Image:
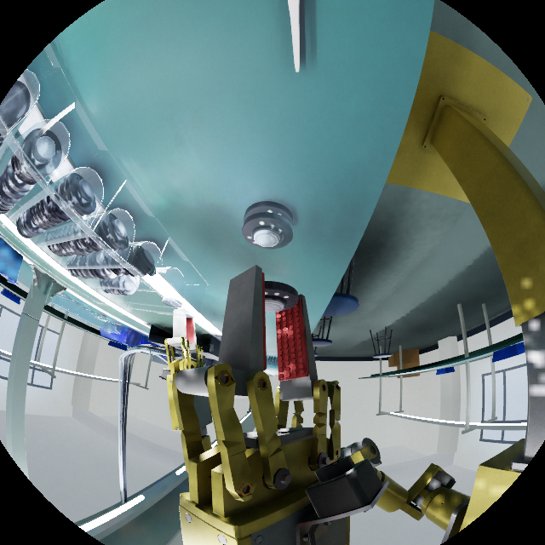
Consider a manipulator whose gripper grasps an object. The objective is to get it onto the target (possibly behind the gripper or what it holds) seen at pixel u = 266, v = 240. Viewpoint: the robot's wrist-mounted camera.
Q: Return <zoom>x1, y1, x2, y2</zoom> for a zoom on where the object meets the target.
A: <zoom>210, 190, 340, 320</zoom>
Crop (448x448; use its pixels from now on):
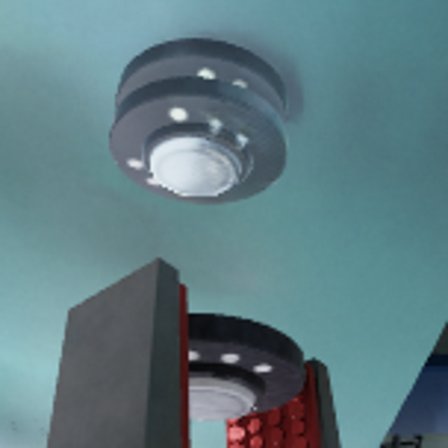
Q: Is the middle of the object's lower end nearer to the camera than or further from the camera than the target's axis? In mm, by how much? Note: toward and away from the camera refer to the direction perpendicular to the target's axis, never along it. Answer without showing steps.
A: Further, 10.2 mm
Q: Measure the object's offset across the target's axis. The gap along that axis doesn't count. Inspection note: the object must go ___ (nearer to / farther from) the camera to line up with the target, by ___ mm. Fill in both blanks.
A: Nearer to, 10.2 mm
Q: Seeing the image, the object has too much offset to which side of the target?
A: The right
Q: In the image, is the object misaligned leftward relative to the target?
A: No
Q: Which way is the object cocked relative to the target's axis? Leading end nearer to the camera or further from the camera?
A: Further
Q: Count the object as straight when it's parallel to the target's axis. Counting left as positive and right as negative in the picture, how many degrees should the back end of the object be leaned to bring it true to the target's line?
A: 2°
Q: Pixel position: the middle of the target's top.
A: (194, 173)
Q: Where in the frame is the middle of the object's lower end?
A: (207, 357)
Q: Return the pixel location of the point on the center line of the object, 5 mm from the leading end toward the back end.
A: (206, 381)
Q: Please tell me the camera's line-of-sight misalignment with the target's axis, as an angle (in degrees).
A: 54°
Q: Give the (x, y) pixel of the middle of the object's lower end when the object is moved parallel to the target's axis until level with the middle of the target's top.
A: (223, 205)
